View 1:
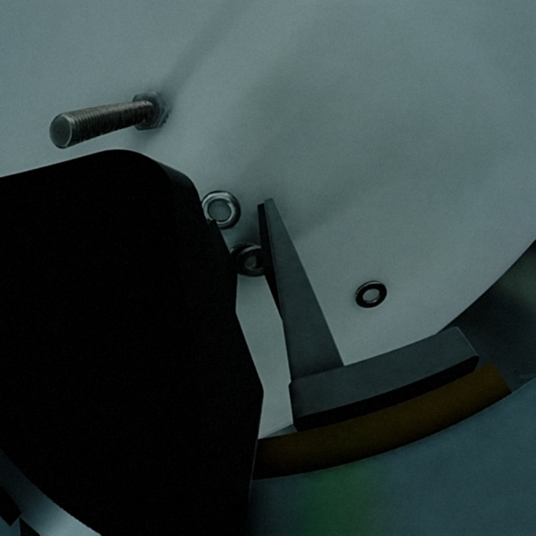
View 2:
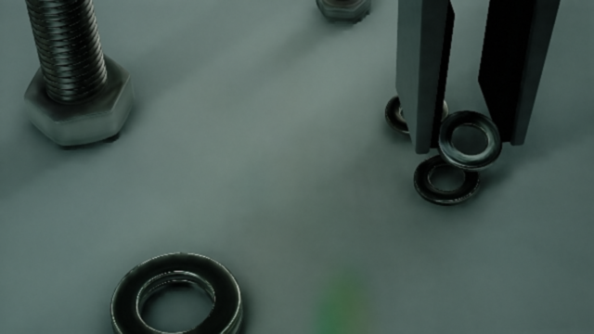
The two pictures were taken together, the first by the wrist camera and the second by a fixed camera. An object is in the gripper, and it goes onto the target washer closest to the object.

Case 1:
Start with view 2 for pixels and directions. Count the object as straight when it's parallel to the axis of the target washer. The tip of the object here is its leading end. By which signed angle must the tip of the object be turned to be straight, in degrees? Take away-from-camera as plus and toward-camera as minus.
-14°
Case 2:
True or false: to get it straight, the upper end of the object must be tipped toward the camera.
False
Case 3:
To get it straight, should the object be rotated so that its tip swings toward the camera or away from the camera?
Toward the camera
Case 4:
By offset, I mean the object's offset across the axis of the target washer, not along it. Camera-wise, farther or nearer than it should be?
Farther
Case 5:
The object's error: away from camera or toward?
Away from the camera.
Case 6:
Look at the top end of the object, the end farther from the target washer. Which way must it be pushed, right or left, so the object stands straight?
Left
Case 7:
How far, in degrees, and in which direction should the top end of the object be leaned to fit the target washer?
9° to the left
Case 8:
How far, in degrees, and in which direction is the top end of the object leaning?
9° to the right
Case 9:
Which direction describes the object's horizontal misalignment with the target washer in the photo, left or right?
Right
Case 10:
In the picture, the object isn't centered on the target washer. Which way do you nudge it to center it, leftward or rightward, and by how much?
Leftward, 6 mm
